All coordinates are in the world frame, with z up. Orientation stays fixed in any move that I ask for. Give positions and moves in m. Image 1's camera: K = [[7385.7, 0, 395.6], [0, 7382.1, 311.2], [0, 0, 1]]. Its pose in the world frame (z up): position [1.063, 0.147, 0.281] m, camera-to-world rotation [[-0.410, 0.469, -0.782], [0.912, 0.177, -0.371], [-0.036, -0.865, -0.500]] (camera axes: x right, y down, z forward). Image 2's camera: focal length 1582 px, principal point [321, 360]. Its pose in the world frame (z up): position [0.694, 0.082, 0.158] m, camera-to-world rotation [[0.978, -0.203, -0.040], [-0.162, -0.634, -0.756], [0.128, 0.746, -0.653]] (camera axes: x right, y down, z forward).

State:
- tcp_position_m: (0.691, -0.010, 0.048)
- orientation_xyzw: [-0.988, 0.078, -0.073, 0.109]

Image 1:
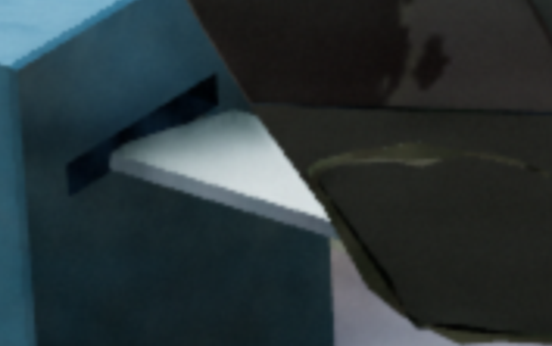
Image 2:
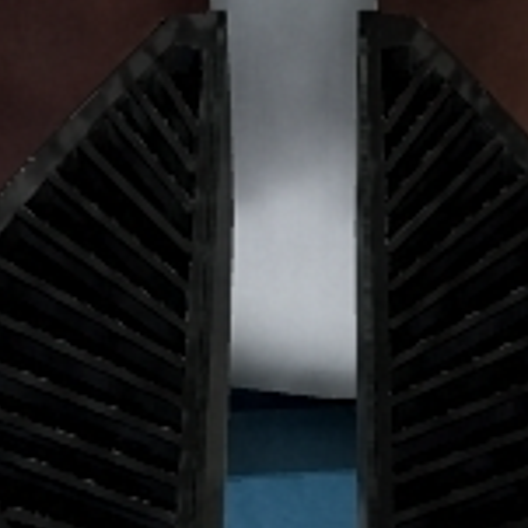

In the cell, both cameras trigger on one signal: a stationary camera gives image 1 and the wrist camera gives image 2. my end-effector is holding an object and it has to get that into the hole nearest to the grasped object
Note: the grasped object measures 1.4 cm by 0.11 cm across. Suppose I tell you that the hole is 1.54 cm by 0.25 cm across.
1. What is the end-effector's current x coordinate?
0.691

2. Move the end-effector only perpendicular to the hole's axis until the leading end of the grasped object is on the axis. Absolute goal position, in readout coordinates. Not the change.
(0.691, -0.010, 0.048)
